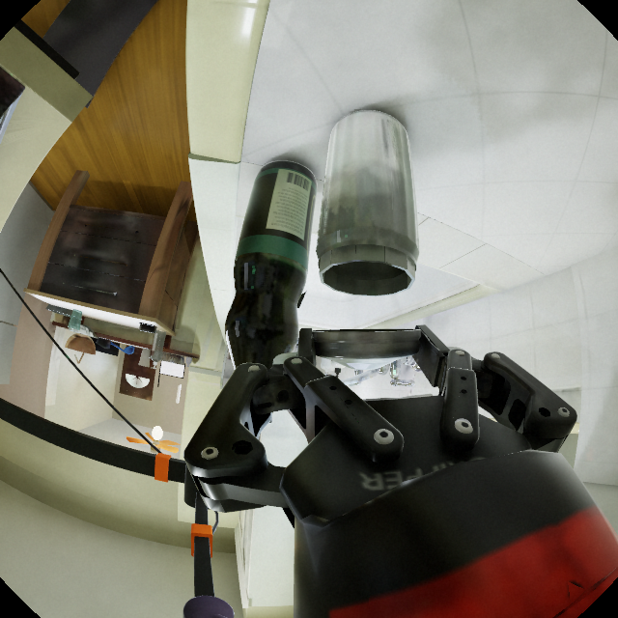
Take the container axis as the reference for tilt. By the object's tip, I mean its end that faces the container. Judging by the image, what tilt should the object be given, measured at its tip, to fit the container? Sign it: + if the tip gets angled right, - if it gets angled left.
5°
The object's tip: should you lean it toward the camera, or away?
away
